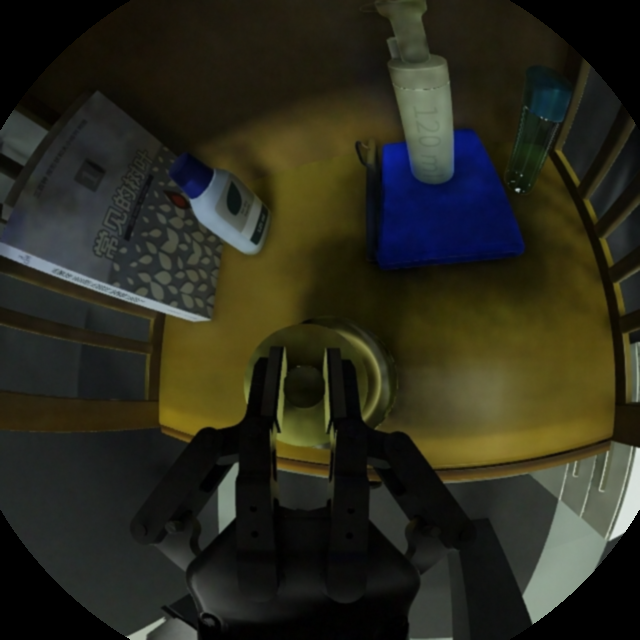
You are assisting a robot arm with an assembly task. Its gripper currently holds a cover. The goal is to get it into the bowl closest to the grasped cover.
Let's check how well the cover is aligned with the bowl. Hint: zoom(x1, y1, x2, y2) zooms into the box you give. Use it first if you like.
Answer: zoom(210, 290, 430, 510)
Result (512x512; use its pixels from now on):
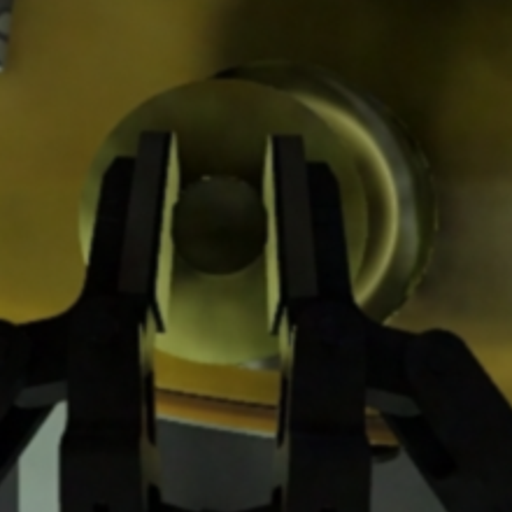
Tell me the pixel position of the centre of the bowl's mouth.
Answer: (260, 216)
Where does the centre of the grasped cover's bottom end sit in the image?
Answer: (222, 222)
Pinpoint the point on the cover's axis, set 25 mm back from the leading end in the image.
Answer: (219, 225)
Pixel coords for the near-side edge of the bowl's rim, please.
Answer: (410, 204)
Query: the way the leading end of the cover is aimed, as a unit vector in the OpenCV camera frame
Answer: [-0.03, 0.23, 0.97]
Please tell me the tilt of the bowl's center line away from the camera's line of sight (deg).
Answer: 20°
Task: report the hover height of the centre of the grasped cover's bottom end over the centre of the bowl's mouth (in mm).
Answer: 18 mm
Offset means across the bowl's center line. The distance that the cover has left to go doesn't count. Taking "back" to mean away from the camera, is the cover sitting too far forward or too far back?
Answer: too far back
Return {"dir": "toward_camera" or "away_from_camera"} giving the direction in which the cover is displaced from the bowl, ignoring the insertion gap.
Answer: {"dir": "away_from_camera"}
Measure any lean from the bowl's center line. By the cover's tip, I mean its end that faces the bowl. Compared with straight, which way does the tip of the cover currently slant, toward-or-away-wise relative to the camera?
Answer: Away from the camera
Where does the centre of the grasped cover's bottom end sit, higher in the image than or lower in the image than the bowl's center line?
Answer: lower
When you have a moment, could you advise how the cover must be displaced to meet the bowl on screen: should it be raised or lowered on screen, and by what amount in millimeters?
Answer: Raised, 1 mm
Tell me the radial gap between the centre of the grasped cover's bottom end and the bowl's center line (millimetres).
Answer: 4 mm
